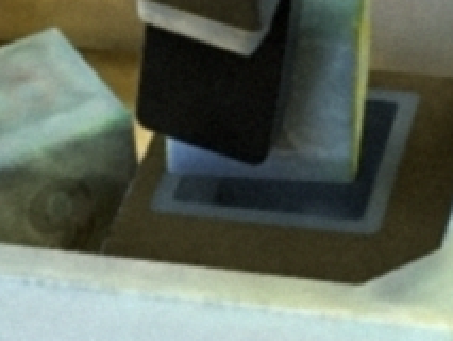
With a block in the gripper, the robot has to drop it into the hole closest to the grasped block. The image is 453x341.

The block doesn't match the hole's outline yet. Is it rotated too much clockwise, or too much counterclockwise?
It's rotated too much counterclockwise.

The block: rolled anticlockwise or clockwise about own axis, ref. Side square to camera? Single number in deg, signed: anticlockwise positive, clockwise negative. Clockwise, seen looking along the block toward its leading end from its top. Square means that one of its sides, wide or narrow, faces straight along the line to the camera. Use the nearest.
-7

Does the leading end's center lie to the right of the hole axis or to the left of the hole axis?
Left

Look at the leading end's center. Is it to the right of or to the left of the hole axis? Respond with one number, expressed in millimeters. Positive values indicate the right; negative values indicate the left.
-2.5

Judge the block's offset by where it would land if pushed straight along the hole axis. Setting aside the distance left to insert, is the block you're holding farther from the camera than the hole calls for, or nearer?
Farther

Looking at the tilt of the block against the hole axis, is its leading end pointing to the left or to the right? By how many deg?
Left, 2°

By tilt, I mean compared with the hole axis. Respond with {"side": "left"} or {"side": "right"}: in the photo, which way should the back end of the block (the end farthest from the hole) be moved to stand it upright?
{"side": "left"}
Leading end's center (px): (270, 123)
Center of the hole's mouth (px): (287, 150)
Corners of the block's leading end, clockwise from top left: (190, 63), (370, 73), (354, 186), (164, 176)
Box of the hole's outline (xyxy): [169, 84, 401, 221]
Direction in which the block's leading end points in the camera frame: [0.01, 0.74, 0.67]
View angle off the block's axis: 52°
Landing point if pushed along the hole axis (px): (271, 134)
